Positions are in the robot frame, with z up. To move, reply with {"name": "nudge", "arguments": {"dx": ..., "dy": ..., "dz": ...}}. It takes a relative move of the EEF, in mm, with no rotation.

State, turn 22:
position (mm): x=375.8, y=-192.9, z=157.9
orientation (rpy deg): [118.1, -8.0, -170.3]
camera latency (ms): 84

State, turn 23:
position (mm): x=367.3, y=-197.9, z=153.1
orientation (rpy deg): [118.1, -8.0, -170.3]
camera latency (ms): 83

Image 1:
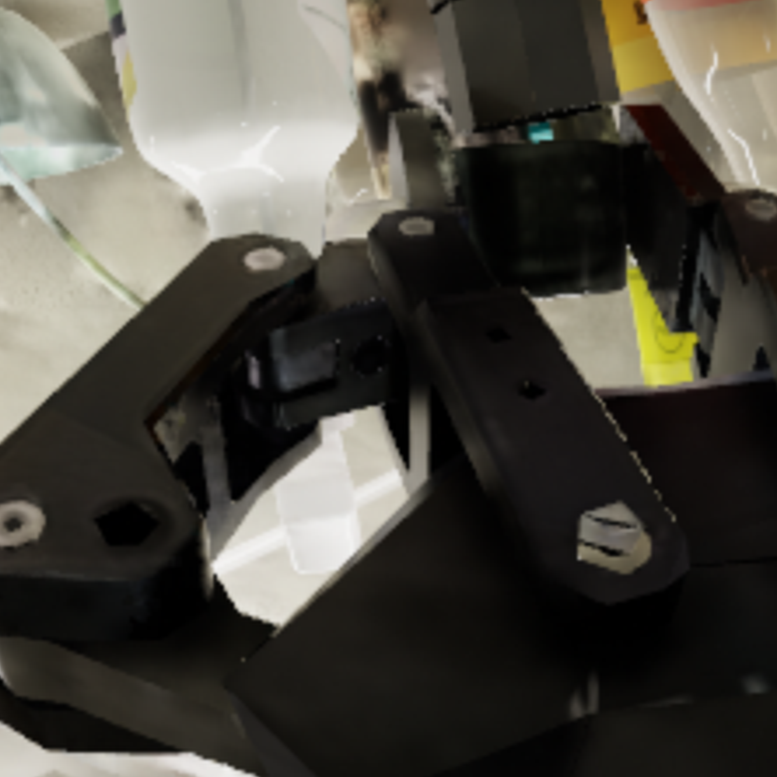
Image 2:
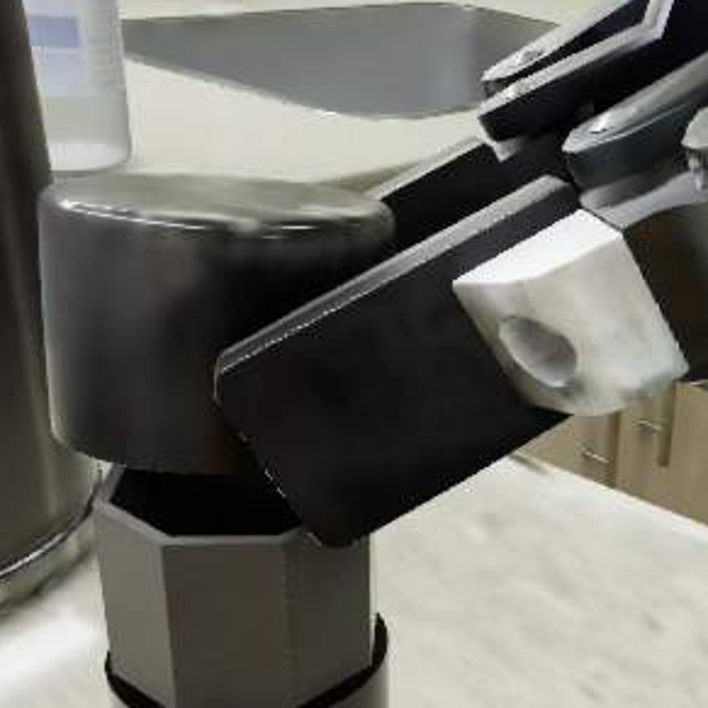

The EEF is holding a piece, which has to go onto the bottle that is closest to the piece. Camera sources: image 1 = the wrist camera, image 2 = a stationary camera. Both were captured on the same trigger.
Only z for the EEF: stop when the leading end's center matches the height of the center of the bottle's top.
{"name": "nudge", "arguments": {"dx": 0.0, "dy": 0.0, "dz": -4.9}}
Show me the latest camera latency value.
83 ms
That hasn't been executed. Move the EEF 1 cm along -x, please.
{"name": "nudge", "arguments": {"dx": -10.0, "dy": 0.0, "dz": 0.0}}
